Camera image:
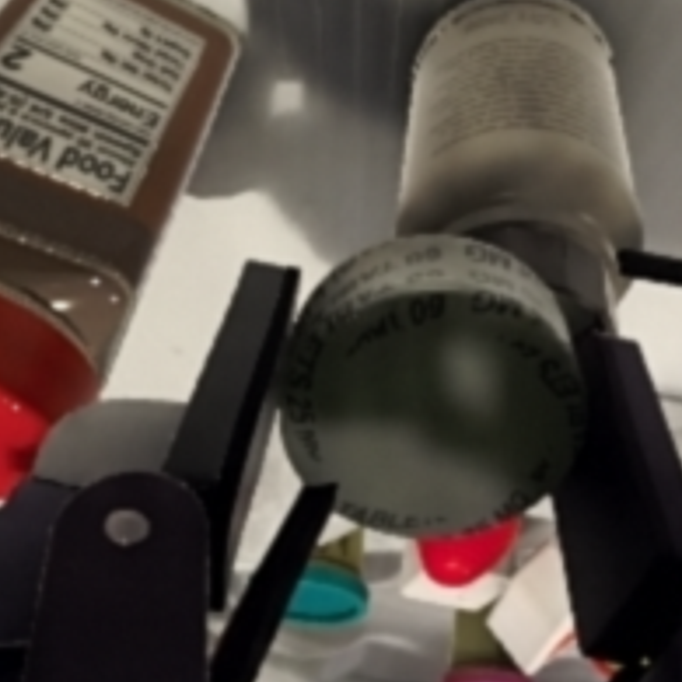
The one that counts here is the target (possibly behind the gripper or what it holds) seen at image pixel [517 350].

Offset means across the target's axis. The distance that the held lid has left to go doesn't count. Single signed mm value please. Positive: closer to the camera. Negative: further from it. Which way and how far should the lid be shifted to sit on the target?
-15.3
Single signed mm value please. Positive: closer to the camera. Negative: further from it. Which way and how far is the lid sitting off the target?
15.3
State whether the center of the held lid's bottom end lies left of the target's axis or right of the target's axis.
left
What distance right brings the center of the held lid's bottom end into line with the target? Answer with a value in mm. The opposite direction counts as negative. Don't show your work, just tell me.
13.5
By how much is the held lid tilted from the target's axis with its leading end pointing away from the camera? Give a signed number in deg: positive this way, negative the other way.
21
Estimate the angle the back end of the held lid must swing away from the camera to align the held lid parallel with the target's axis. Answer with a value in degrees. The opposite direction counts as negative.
21
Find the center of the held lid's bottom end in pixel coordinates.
(429, 366)
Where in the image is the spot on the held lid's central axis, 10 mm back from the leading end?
(432, 407)
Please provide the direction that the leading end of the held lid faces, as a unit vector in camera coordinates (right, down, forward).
[-0.03, -0.52, 0.85]
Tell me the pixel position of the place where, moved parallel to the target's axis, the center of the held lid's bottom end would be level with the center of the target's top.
(434, 286)
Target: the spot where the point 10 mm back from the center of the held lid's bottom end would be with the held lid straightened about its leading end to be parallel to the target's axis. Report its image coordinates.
(425, 426)
